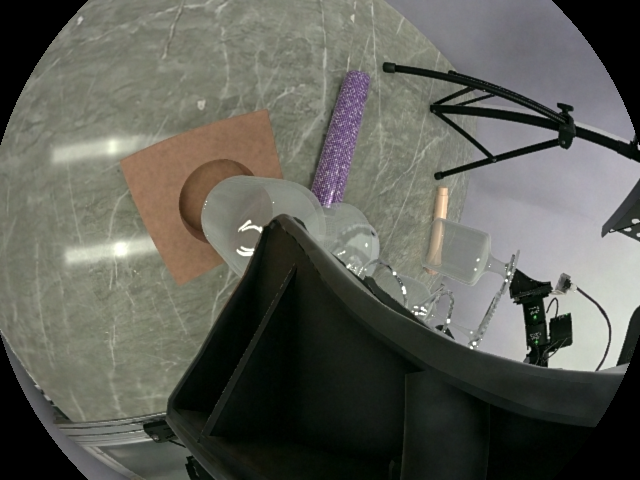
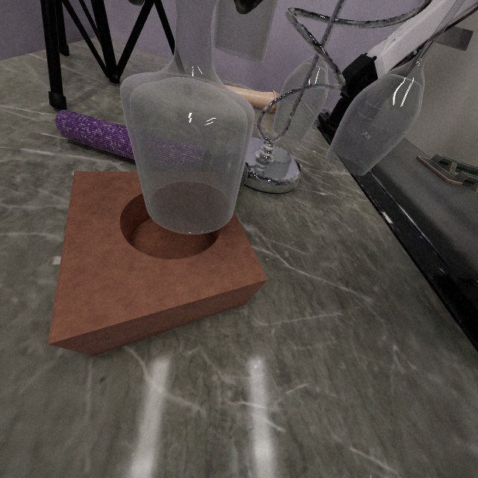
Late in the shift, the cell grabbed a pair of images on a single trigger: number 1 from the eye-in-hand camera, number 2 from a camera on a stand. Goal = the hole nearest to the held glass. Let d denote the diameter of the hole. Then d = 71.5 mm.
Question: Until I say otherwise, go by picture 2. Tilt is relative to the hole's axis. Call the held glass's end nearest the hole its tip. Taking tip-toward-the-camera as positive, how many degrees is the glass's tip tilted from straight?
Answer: 3.9 degrees
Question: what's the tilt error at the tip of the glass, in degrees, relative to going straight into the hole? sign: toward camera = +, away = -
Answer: +3.9°
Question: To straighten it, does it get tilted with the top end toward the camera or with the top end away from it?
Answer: Top toward
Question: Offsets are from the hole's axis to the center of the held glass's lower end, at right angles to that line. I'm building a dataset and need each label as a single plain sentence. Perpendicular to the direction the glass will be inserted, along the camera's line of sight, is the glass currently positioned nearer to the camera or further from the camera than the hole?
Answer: It is positioned further from the camera.
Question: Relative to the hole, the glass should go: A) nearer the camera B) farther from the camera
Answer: A
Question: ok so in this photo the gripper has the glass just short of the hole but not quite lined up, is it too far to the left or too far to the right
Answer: too far to the right
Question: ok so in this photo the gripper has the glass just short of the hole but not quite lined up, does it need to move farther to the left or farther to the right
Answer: farther to the left
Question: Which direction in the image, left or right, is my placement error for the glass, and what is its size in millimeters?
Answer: Right, 13 mm
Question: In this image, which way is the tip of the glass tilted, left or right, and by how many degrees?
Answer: Right, 2.8 degrees
